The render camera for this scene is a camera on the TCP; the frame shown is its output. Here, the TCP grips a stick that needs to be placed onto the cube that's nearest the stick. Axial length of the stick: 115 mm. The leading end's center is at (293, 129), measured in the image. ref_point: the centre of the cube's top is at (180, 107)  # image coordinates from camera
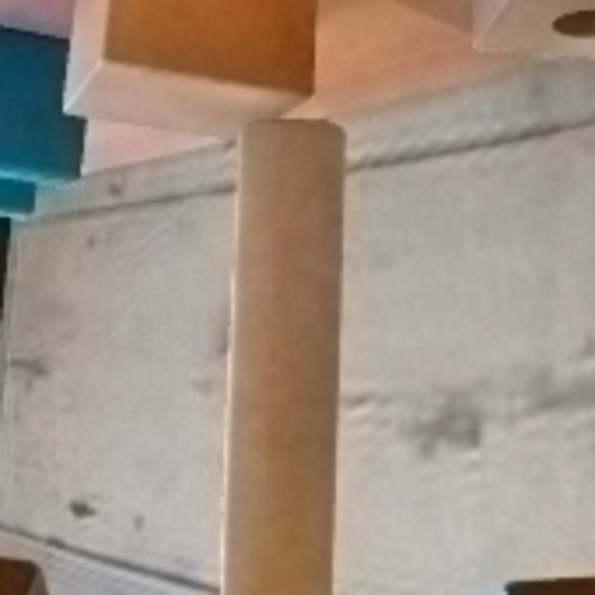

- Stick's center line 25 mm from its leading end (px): (288, 301)
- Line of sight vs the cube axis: 74°
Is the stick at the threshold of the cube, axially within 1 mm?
Yes
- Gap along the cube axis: 0.9 mm
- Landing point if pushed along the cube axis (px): (293, 122)
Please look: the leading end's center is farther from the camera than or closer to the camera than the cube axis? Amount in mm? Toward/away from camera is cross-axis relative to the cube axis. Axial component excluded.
4.2 mm farther
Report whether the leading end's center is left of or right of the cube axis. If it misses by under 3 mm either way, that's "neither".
Right
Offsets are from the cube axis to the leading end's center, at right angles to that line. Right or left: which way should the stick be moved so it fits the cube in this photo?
left
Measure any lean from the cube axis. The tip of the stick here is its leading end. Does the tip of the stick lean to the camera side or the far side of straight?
It leans to the camera side, by 4°.
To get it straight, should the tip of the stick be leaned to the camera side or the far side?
Lean it 4° to the far side.
